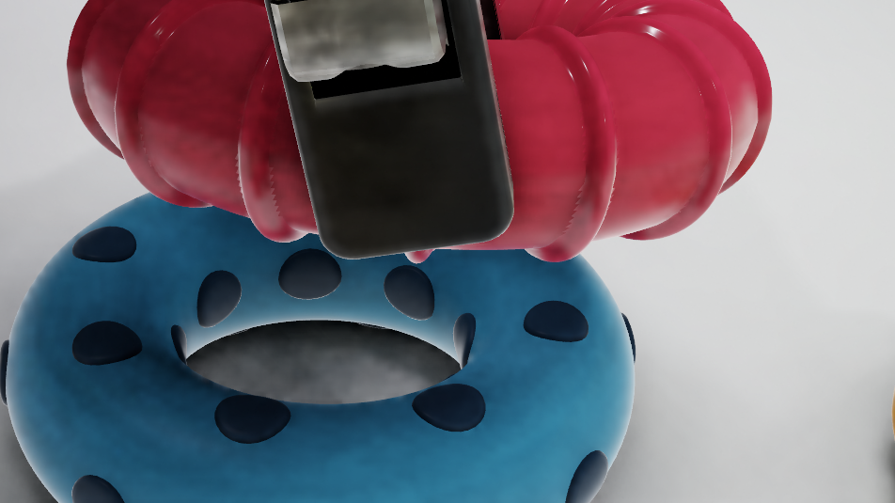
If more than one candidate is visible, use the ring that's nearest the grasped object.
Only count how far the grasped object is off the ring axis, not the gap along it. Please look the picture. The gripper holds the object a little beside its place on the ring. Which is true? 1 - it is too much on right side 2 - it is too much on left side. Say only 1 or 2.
1
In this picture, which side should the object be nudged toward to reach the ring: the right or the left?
It should be nudged toward the left.
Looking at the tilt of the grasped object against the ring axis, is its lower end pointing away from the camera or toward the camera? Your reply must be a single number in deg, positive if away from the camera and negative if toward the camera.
-11
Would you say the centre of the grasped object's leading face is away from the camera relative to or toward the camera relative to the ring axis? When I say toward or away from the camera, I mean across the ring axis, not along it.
Toward
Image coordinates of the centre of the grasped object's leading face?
[413, 171]
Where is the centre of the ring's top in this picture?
[324, 276]
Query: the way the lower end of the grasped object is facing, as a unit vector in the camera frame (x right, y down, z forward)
[-0.09, 0.94, 0.33]
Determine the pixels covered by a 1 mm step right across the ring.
6.6
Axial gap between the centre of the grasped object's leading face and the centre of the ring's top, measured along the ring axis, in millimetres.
22.6 mm
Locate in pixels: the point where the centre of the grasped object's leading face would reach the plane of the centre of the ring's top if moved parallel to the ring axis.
[406, 304]
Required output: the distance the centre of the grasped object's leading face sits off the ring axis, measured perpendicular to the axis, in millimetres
14.3
